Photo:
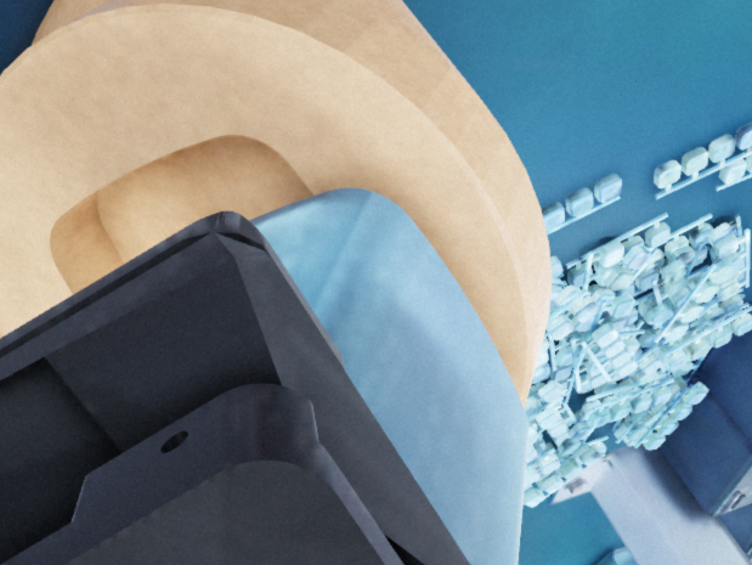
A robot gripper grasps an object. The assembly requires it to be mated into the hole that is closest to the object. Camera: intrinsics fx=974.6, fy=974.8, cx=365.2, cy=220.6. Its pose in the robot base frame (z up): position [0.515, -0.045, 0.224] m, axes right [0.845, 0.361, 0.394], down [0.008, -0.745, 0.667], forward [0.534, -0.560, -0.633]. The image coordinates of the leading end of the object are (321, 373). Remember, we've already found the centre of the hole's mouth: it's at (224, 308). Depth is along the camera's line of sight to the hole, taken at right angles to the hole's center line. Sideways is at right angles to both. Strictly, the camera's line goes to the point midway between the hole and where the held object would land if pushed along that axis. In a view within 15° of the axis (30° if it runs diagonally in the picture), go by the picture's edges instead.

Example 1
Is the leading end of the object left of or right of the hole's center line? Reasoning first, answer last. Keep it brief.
Leading end at (321, 373), hole at (224, 308)
Gap along the axis ≈ 17.2 mm
Pushed straight in, it lands at (348, 327)
Its miss has a component of 113.2 px right
Scale that way ≈ 4.36 px/mm
Offset = 113.2 / 4.36 = 26.0 mm
=> Right
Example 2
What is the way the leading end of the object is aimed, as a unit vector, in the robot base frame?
[0.64, -0.11, -0.76]
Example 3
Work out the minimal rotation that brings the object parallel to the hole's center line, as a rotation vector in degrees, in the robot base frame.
[5, -4, 4]
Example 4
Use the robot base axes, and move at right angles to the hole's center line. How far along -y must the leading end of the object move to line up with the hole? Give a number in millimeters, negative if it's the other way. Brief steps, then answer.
Move right ≈ -26.0 mm, along [0.71, -0.13, 0.69]
Move farther from the camera ≈ 16.4 mm, along [-0.09, -0.99, -0.09]
y: -26.0 × -0.13 + 16.4 × -0.99 = -12.9 mm
=> 12.9
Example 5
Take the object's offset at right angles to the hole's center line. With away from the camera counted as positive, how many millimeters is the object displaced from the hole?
-16.4 mm
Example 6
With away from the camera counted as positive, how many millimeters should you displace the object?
16.4 mm
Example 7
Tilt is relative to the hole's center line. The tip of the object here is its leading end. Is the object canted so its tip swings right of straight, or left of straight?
Left
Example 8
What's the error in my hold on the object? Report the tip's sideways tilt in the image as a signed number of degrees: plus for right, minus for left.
-3°
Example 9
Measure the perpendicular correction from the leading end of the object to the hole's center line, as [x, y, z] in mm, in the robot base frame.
[-19.9, -12.9, -19.5]
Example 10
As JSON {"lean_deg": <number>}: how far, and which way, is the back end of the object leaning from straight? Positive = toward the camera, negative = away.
{"lean_deg": 7}
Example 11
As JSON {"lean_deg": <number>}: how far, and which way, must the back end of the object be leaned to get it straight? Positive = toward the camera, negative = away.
{"lean_deg": -7}
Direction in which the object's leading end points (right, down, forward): [0.20, -0.42, 0.89]
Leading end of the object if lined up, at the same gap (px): (190, 351)
